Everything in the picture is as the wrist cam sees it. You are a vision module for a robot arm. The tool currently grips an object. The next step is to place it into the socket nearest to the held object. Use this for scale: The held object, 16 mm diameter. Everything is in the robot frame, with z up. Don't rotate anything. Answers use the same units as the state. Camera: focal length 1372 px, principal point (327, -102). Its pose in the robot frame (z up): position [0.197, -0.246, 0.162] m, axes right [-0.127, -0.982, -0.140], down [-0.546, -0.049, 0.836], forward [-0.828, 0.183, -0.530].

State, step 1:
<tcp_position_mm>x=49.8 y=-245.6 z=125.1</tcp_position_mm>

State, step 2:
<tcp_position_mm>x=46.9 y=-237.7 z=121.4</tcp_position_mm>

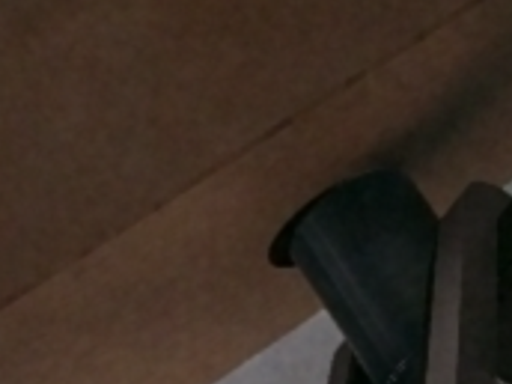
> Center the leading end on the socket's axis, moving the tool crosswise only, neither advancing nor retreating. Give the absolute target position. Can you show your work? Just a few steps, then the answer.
Now at x=46.9 y=-237.7 z=121.4
Move by x=-1.8 y=1.2 z=1.1
x: 46.9 - 1.8 = 45.1
y: -237.7 + 1.2 = -236.5
z: 121.4 + 1.1 = 122.5
=> x=45.1 y=-236.5 z=122.5

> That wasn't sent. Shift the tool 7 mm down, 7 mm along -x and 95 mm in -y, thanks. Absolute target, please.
x=39.9 y=-332.7 z=114.4
